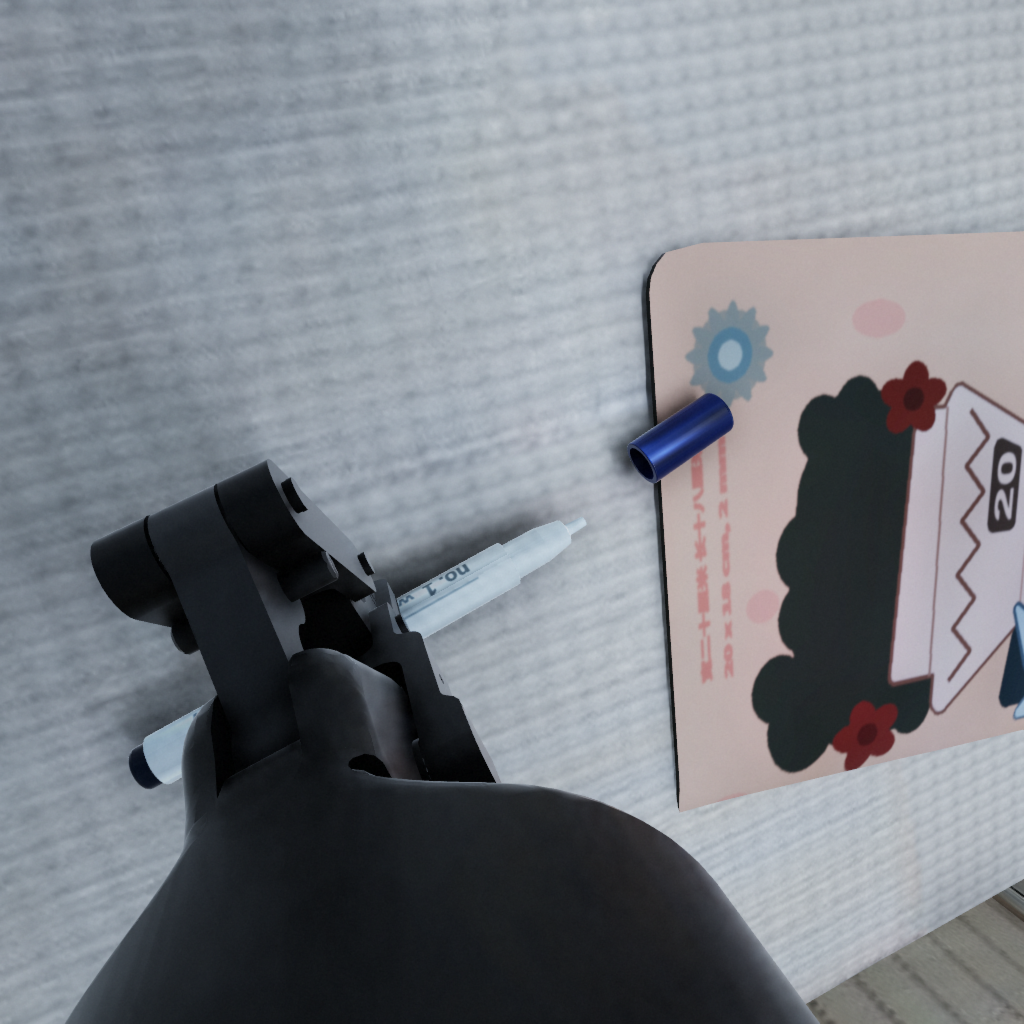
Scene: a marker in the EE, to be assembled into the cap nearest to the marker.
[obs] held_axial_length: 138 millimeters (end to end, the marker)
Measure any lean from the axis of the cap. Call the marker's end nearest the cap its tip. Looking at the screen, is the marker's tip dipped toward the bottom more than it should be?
Yes
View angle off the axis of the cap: 70 degrees
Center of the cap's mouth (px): (641, 463)
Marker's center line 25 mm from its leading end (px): (512, 560)
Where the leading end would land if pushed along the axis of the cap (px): (652, 474)

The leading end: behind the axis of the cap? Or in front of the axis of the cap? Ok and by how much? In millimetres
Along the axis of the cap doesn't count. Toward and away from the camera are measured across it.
In front, 2.5 mm

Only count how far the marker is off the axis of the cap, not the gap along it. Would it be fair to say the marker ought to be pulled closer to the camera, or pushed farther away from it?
pushed
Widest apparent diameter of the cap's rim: 37 px
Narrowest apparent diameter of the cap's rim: 13 px
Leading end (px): (583, 520)

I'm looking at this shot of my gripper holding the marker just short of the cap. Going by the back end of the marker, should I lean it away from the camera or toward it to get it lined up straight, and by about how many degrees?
Away from the camera, 4°

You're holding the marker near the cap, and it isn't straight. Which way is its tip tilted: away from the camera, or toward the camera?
away
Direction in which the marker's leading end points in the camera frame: [0.86, -0.47, 0.21]
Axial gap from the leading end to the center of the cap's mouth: 26.1 mm
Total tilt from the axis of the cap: 6 degrees
